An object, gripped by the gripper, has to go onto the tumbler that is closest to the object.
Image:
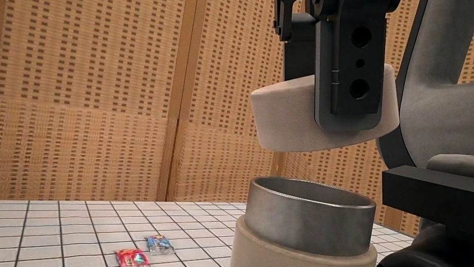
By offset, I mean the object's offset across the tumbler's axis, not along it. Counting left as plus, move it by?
2.2 mm

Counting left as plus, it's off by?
-2.2 mm

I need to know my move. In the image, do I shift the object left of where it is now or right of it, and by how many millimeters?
Left of it, 2.2 mm

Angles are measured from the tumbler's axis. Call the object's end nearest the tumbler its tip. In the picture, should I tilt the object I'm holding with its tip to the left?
Yes

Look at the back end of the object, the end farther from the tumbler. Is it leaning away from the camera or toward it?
Toward it

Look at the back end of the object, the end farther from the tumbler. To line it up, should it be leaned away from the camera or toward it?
Away
